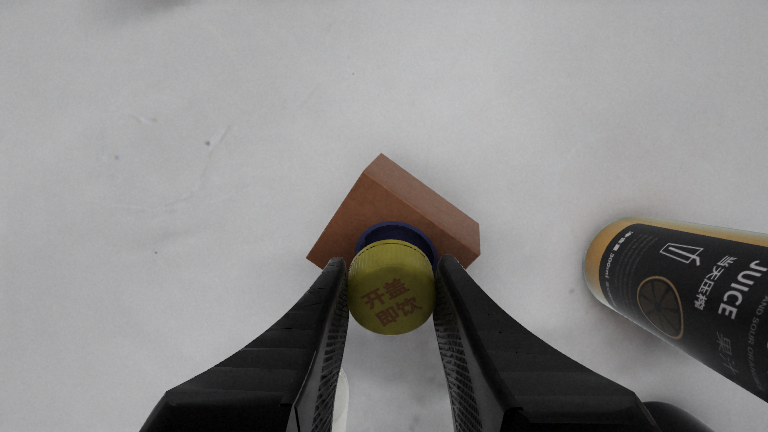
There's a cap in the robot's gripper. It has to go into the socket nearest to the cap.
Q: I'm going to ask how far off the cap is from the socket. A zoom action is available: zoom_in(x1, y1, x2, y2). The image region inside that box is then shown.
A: zoom_in(320, 180, 490, 350)
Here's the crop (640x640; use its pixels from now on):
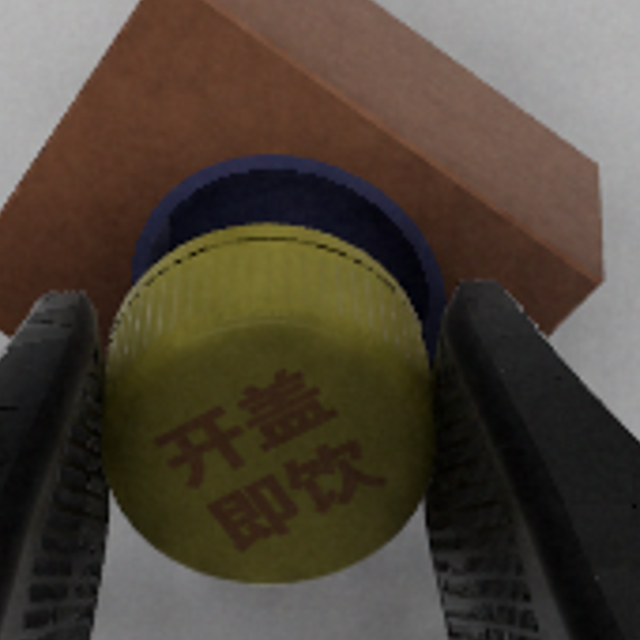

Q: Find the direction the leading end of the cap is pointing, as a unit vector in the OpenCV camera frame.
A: [0.00, -0.40, 0.92]

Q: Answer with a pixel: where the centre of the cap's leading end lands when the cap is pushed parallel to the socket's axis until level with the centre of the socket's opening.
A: [296, 283]

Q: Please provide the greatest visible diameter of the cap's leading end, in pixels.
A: 315

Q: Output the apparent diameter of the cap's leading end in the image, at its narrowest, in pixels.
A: 266

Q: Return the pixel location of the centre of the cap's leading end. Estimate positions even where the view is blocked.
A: [266, 361]

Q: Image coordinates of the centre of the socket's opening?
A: [285, 300]

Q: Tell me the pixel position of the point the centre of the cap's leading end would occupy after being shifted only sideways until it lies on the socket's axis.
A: [254, 380]

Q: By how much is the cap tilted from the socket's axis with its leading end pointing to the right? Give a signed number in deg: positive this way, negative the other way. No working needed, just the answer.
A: -12

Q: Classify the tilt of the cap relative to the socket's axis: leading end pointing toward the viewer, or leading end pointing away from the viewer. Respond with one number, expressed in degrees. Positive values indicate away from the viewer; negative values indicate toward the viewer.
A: 4

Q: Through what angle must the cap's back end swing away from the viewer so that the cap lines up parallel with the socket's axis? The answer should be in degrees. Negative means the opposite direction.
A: 4

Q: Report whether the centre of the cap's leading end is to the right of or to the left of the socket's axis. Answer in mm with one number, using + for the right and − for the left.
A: 0.4

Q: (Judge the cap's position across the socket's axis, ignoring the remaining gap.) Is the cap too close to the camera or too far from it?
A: Too close

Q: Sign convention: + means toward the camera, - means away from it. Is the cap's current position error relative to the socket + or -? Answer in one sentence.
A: The error is +.

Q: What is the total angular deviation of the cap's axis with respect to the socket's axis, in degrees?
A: 13
